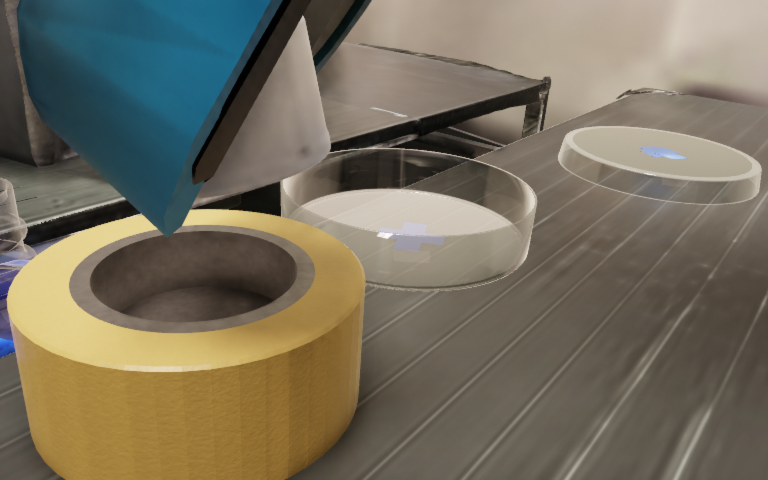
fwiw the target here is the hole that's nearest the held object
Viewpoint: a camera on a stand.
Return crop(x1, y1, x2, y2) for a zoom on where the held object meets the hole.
crop(0, 0, 450, 450)
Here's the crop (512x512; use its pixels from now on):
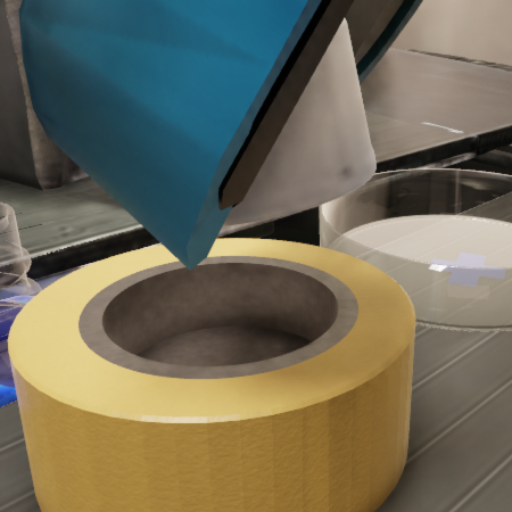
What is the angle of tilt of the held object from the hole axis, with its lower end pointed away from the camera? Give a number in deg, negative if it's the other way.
-3
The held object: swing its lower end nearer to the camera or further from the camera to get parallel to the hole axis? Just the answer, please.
further
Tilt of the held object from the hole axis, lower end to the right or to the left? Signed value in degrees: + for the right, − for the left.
10
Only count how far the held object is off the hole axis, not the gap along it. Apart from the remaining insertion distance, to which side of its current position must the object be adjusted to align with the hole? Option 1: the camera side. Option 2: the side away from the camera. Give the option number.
2
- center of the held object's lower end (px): [258, 186]
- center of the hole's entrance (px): [224, 307]
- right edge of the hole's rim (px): [337, 302]
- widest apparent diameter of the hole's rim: 235 px
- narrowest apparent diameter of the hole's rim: 103 px
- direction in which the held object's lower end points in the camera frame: [0.13, 0.91, 0.40]
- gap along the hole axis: 26.1 mm
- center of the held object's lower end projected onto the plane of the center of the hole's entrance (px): [263, 322]
